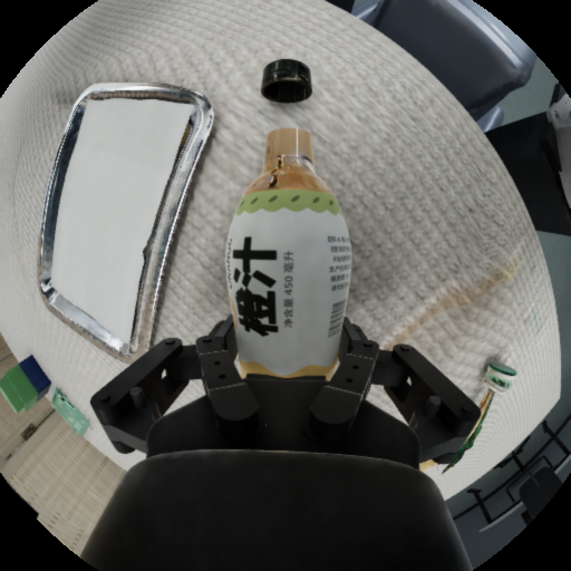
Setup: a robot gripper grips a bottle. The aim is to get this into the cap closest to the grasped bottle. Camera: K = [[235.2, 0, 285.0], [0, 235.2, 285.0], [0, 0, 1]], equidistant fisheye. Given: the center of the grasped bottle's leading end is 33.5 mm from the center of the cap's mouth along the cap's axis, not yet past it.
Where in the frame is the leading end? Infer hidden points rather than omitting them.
[288, 137]
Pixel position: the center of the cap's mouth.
[286, 92]
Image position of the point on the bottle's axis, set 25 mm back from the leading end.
[288, 176]
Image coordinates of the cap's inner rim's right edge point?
[309, 93]
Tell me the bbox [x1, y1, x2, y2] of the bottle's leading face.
[265, 127, 311, 145]
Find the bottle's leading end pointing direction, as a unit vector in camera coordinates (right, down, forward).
[0.00, -0.98, -0.19]
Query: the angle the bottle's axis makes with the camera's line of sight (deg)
65
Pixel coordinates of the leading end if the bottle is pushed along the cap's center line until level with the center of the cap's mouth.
[289, 91]
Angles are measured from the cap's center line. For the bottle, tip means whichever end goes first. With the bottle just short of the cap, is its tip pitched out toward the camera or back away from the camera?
Back away from the camera
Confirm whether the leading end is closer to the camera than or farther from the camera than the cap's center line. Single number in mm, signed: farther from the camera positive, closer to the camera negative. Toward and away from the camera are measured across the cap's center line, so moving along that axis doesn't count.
-2
